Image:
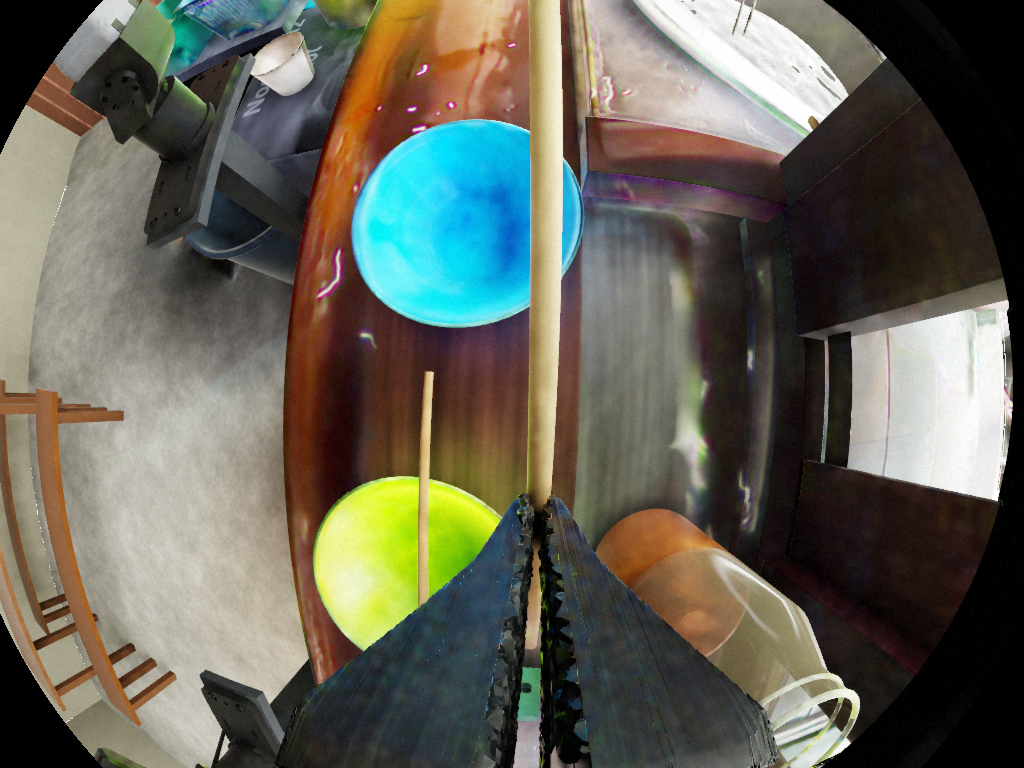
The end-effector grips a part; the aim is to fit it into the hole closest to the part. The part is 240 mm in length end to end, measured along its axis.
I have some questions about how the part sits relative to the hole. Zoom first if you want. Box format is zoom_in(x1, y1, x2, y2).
zoom_in(450, 590, 570, 710)
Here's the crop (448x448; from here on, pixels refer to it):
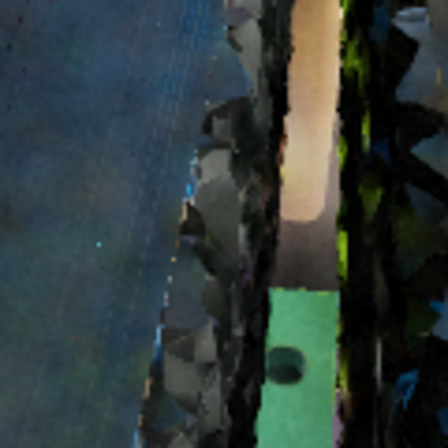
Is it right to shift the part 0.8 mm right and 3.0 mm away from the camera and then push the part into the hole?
Not yet. Swing the part's back end 8° away from the camera, pivoting on its leading end. Then make that move, and push it straight in.
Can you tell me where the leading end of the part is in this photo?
(299, 199)
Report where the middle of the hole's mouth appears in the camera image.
(284, 365)
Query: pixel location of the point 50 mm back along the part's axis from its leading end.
(309, 55)
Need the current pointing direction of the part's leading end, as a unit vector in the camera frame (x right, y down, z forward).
[0.02, 0.83, 0.56]
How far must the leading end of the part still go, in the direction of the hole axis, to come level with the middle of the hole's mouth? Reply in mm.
78.9 mm
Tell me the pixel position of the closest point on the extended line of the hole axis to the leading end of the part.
(308, 180)
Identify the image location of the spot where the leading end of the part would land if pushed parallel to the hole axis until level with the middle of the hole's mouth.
(277, 379)
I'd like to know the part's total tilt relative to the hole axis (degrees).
8°
